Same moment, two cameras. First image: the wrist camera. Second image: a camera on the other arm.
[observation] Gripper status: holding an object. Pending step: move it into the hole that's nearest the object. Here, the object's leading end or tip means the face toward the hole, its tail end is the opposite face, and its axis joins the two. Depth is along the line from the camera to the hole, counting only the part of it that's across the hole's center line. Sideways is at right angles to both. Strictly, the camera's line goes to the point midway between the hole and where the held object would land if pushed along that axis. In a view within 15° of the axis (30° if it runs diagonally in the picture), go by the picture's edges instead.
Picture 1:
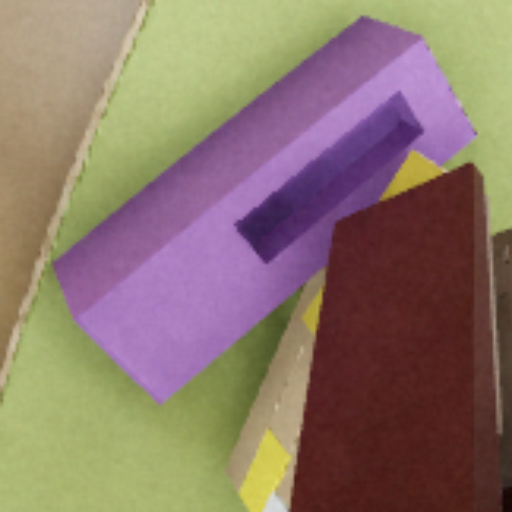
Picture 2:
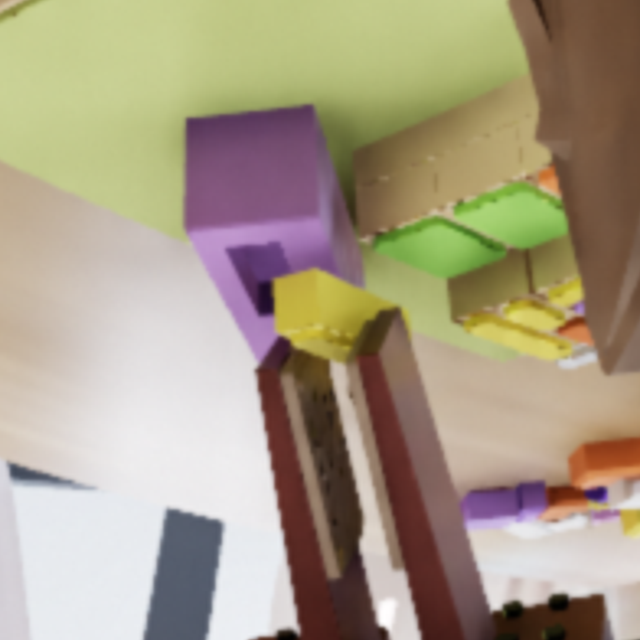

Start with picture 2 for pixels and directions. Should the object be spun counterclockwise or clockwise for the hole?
Clockwise
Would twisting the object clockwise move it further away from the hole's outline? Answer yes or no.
No
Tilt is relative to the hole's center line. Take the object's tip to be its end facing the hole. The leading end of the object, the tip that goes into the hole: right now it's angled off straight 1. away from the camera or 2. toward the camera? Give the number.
2
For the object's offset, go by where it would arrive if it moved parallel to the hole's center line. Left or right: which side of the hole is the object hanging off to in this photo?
right
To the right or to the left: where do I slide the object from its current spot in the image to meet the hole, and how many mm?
To the left, 12 mm
